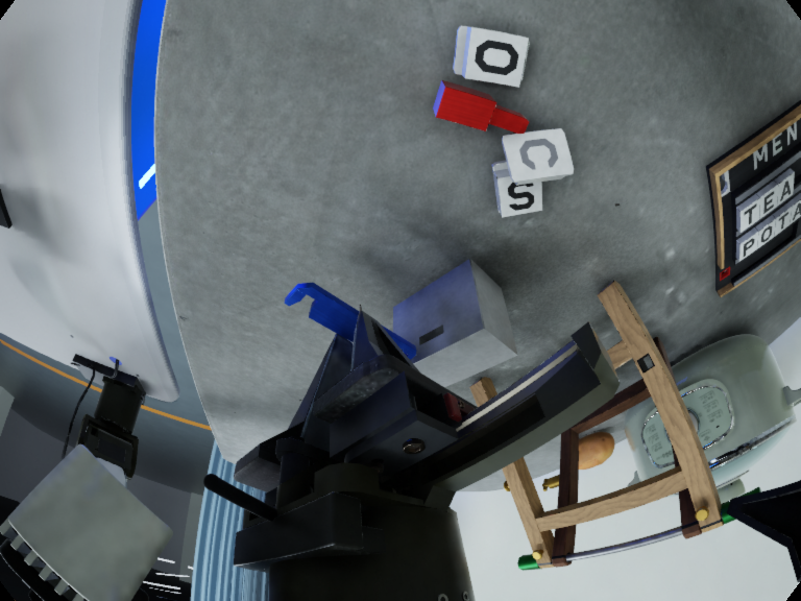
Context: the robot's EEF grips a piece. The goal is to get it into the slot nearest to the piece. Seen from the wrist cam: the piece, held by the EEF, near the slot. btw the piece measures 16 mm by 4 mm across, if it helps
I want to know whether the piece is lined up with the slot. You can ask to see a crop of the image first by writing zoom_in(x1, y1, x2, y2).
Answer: zoom_in(300, 270, 460, 430)
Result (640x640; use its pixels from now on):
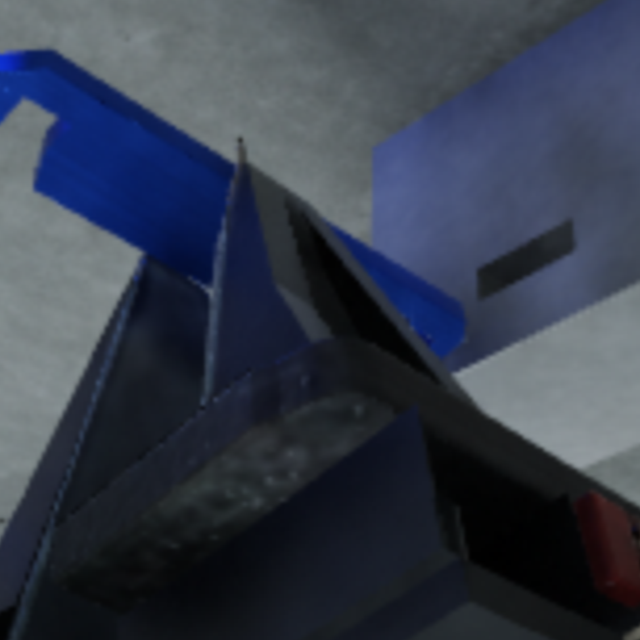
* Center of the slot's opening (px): [524, 260]
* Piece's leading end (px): [436, 351]
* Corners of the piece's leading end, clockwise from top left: [401, 364], [467, 315], [473, 337], [406, 386]
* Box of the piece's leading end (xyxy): [401, 315, 473, 386]
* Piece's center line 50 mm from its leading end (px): [157, 190]
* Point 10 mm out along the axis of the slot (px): [477, 230]
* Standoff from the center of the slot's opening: 3 mm
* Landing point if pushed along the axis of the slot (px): [449, 358]
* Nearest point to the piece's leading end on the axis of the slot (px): [512, 252]
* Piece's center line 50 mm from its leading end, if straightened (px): [154, 192]
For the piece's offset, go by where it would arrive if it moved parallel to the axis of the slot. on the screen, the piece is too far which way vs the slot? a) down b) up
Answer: a
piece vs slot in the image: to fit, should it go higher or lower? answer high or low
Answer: high
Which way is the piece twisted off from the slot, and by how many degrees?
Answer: Counterclockwise, 12°
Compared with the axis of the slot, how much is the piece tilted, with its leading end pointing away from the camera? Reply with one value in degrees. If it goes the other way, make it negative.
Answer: 0
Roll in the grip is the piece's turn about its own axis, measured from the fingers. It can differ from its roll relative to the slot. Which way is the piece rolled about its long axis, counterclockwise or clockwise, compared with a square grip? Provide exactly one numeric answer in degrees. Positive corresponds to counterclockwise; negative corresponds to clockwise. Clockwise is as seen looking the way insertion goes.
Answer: -2
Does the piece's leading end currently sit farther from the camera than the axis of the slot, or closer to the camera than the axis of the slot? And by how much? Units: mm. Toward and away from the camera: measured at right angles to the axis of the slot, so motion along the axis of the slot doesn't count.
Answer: Farther, 3 mm
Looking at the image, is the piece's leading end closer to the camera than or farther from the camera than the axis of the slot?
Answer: Farther
